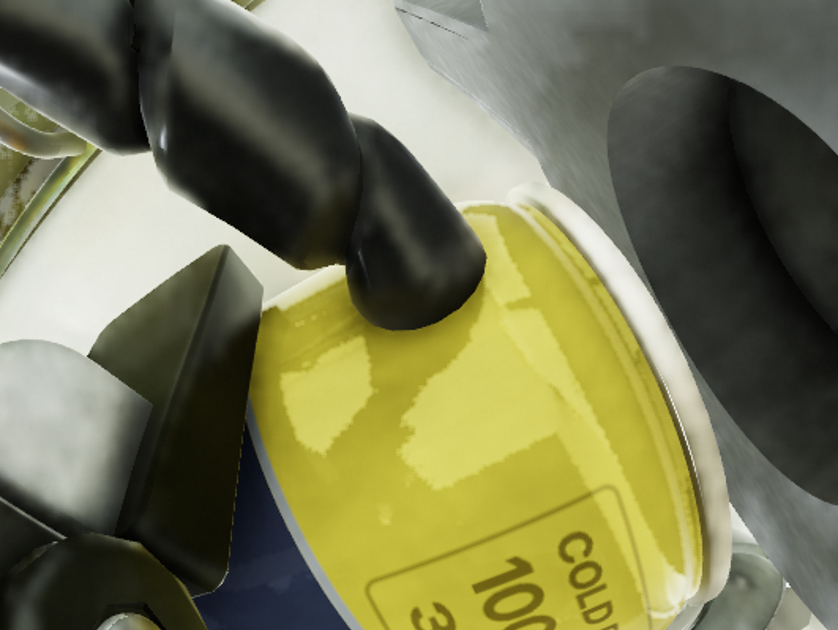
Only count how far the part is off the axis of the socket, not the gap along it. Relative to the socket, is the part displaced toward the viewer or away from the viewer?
Away from the viewer
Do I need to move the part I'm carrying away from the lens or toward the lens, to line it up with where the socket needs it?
I need to move it toward the lens.
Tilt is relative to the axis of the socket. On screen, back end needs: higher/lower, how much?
Lower, 5°
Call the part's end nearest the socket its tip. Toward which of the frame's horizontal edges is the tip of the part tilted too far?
Toward the bottom edge
